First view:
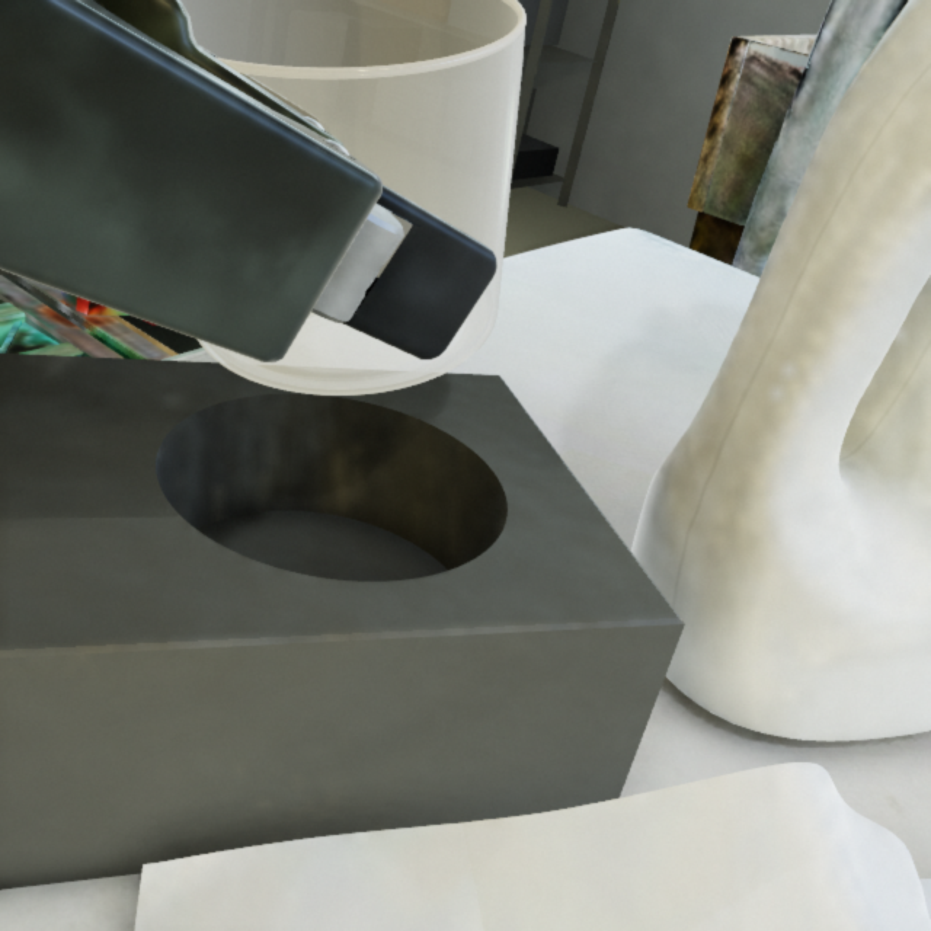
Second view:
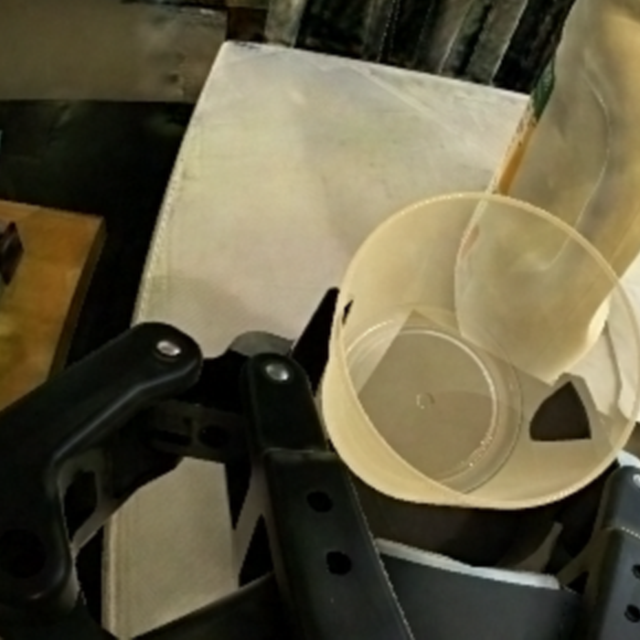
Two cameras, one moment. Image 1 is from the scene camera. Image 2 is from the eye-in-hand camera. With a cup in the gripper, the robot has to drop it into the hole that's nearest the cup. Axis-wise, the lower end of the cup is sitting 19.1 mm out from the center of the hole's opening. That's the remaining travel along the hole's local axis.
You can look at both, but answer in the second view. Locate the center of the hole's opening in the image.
(473, 478)

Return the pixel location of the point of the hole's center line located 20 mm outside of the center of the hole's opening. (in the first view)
(353, 380)

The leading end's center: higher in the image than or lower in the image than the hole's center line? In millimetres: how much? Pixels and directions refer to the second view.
16.9 mm higher

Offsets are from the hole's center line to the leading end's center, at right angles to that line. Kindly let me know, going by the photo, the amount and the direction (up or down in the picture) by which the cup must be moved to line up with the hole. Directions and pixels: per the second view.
Down, 16.9 mm

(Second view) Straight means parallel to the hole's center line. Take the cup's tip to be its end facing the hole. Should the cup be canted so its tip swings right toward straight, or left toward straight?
Left

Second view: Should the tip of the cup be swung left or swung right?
It should be swung left.

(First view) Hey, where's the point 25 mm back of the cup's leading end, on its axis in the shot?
(341, 203)

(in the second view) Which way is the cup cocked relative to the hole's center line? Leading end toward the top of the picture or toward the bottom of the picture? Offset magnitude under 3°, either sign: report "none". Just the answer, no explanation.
Up

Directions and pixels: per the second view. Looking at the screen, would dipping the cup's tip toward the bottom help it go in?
Yes

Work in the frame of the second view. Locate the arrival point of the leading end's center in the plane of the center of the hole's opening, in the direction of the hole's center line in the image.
(405, 425)

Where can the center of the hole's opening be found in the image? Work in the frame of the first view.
(336, 476)

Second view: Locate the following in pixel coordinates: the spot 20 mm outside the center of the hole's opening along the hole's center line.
(500, 458)

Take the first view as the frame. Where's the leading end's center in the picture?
(346, 321)

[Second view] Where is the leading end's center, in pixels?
(423, 401)

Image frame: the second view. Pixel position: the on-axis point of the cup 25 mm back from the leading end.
(451, 380)

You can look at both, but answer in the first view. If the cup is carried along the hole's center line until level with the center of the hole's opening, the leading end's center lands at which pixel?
(332, 405)
